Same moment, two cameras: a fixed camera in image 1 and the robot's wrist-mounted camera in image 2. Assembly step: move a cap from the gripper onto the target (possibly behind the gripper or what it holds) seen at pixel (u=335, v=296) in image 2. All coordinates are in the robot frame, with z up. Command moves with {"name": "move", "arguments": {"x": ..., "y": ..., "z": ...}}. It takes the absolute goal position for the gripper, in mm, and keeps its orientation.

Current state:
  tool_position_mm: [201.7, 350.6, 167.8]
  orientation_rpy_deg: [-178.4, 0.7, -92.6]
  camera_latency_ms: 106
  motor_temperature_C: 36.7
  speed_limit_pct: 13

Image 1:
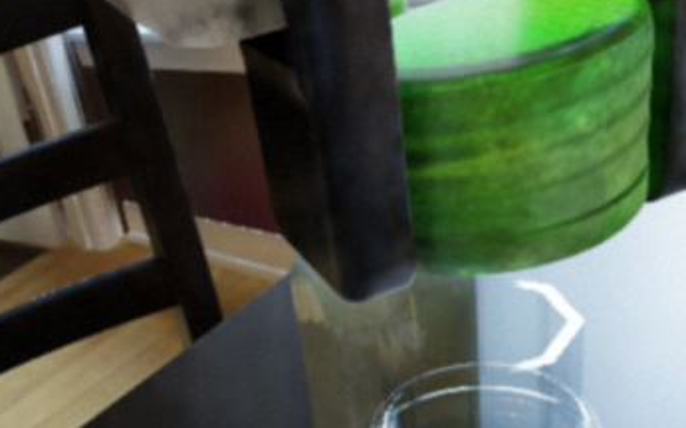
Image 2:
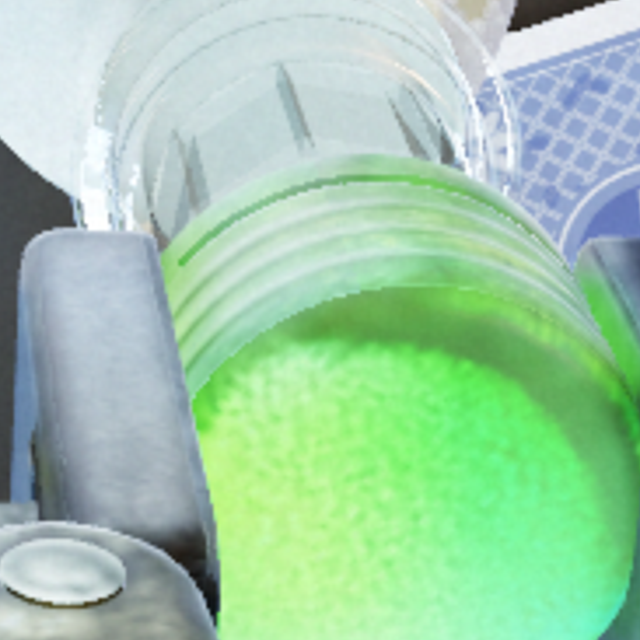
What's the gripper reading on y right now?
350.6 mm
